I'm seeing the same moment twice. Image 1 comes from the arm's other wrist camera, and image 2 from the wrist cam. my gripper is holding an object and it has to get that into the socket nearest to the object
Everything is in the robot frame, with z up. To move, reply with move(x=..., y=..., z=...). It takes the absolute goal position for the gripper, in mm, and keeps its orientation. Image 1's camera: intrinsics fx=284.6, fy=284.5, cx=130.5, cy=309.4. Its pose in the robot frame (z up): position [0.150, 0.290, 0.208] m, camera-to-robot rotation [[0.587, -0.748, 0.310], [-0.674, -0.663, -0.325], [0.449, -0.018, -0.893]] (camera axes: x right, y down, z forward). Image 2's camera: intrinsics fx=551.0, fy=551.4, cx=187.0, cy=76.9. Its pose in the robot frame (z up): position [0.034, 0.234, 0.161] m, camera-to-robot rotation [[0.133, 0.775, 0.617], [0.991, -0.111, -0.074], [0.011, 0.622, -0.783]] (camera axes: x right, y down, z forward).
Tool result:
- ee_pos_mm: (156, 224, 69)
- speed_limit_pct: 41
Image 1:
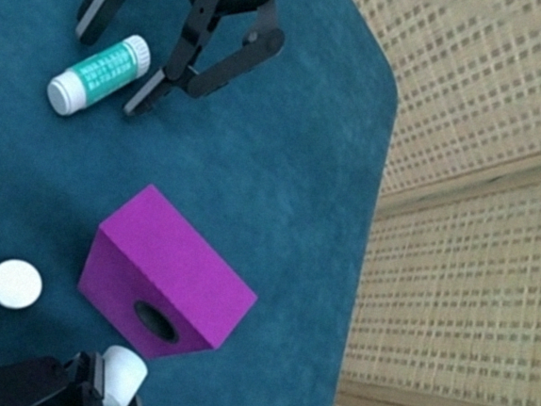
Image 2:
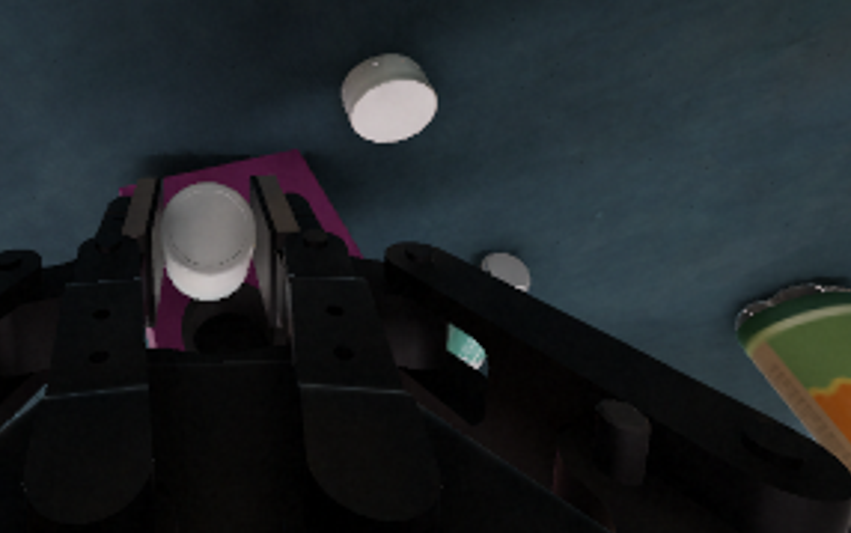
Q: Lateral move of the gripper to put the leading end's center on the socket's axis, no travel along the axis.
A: move(x=157, y=232, z=79)

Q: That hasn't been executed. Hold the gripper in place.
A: move(x=156, y=224, z=69)

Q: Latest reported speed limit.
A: 41%
